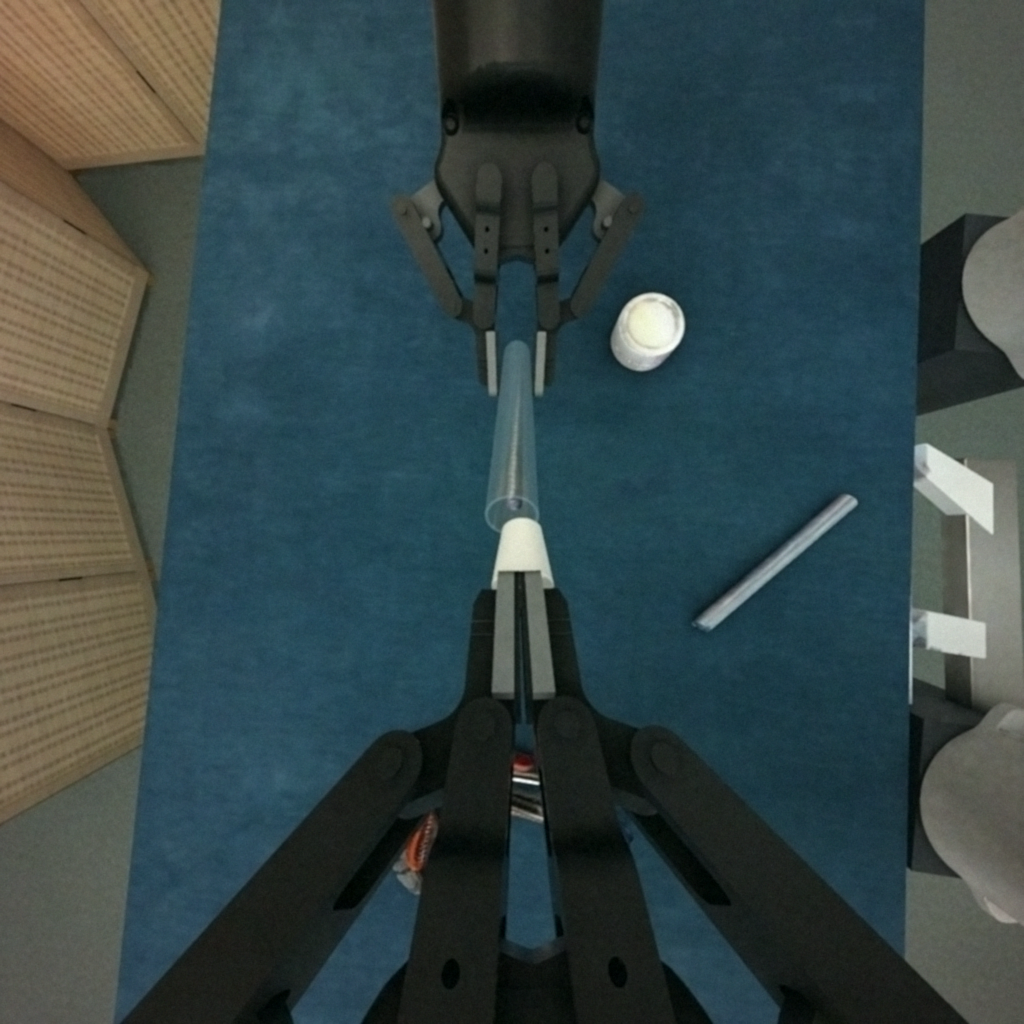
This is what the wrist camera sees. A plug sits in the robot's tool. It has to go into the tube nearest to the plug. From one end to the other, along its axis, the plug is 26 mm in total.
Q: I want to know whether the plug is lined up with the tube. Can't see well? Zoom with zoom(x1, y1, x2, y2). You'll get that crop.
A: zoom(450, 460, 570, 580)
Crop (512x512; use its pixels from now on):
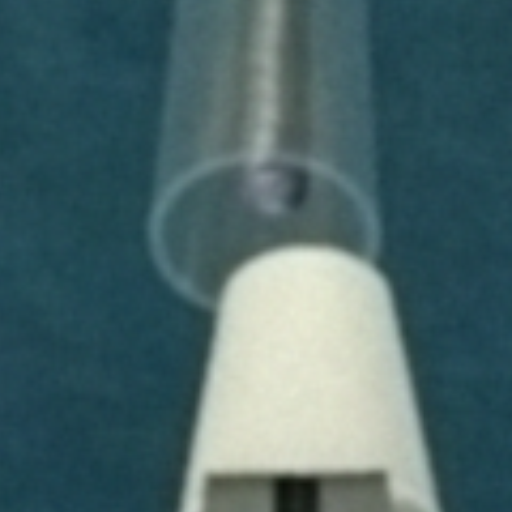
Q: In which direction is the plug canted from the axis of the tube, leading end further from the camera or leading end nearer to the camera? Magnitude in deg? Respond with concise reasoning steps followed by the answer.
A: Leading end at (306,299)
10 mm back along its center line: (307,386)
If it were straight, that would be at (306,381)
The difference has a component of 5.7 px further from the camera
At about 7.72 px/mm, that's 5.7 / 7.72 = 0.7 mm
Its back end leans asin(0.7 / 10) = 4° that way, so its leading end points nearer to the camera
So: 4° nearer
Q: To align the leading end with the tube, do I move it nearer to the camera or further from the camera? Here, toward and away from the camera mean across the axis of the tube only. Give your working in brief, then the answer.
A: Leading end at (306,299), tube at (264,242)
Gap along the axis ≈ 3.0 mm
Pushed straight in, it lands at (306,276)
Its miss has a component of 33.0 px further from the camera
Scale that way ≈ 7.88 px/mm
Offset = 33.0 / 7.88 = 4.2 mm
So: nearer
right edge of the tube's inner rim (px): (367,243)
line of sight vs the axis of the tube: 43°
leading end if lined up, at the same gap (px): (263,265)
